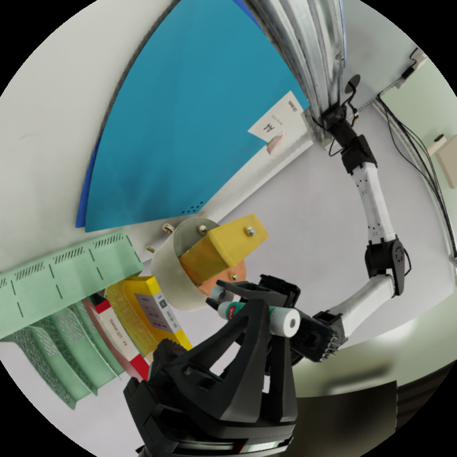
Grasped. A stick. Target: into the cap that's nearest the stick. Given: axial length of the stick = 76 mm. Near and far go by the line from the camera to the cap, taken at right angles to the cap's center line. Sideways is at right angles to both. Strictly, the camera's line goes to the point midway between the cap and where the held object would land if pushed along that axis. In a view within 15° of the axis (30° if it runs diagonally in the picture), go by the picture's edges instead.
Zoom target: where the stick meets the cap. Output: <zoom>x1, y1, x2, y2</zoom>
<zoom>140, 250, 240, 350</zoom>
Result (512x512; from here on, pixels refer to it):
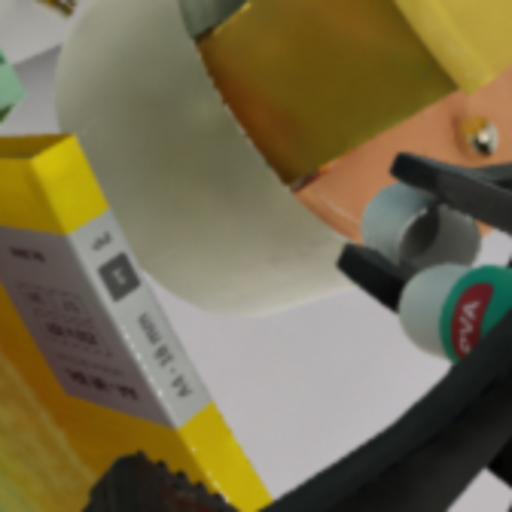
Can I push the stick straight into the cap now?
No. Tilt the stick's back end 15° toward the bottom of the picture, pivoting on its leading end. Shift the stick 9.6 mm toward the top of the picture and 4.2 mm further from the camera. Then push it straight in.
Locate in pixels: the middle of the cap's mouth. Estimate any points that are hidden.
(438, 249)
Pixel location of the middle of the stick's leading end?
(432, 307)
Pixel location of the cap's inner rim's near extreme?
(408, 225)
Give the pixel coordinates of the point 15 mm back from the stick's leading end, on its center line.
(482, 319)
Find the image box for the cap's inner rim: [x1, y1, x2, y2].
[397, 208, 478, 290]
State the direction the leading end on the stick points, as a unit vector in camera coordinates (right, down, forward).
[-0.58, 0.22, 0.78]
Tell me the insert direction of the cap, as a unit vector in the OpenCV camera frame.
[-0.43, 0.05, 0.90]
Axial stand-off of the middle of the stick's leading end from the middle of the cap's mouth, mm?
18.5 mm
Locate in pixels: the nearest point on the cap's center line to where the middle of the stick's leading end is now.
(480, 278)
